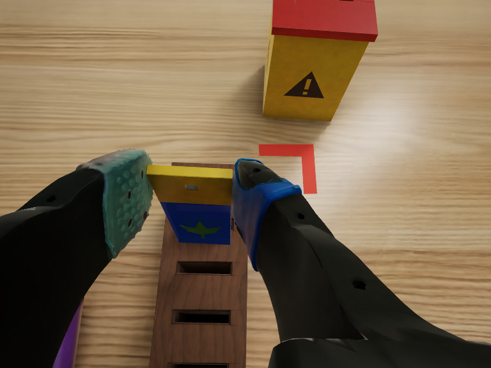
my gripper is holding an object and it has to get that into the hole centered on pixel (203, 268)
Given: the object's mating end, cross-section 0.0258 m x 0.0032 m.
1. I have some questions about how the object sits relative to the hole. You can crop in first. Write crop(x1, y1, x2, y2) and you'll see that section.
crop(130, 140, 280, 290)
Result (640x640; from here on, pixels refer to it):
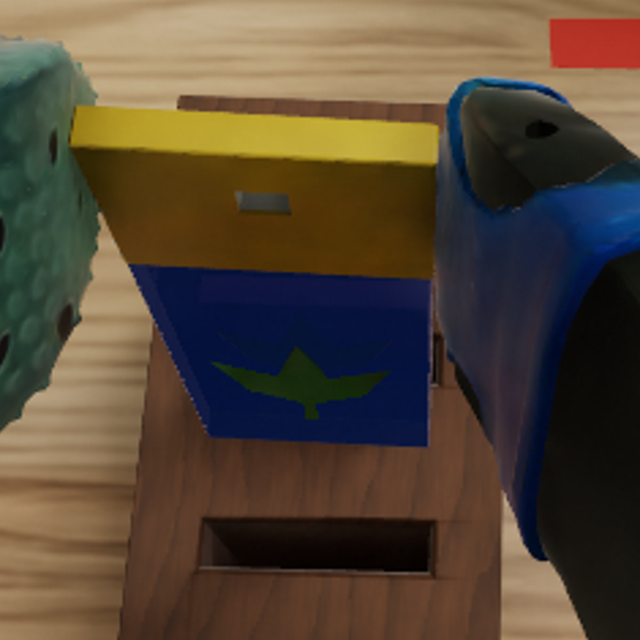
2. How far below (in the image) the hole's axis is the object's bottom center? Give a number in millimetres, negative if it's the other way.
-11.2
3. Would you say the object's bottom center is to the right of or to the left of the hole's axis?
right
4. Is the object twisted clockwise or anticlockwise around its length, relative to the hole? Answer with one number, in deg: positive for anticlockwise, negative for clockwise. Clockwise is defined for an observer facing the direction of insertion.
-1
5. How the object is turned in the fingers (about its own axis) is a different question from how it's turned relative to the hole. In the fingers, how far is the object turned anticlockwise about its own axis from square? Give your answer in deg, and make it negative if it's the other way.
-1
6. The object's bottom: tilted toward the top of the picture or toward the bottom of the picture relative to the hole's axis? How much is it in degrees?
down, 3 degrees
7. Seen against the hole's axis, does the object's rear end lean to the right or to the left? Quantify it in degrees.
right, 1 degree
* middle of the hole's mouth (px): x=316, y=546
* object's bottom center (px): x=319, y=429
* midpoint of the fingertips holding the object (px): x=282, y=68
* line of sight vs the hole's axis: 10 degrees
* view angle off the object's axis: 16 degrees
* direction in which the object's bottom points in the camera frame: [-0.04, 0.42, 0.90]
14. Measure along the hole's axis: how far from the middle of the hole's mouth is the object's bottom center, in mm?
Unclear from nearly end-on: probably 1 to 21 mm. A side view would help.
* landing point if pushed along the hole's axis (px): x=328, y=456
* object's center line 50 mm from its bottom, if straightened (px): x=277, y=298
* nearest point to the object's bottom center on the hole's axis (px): x=306, y=526
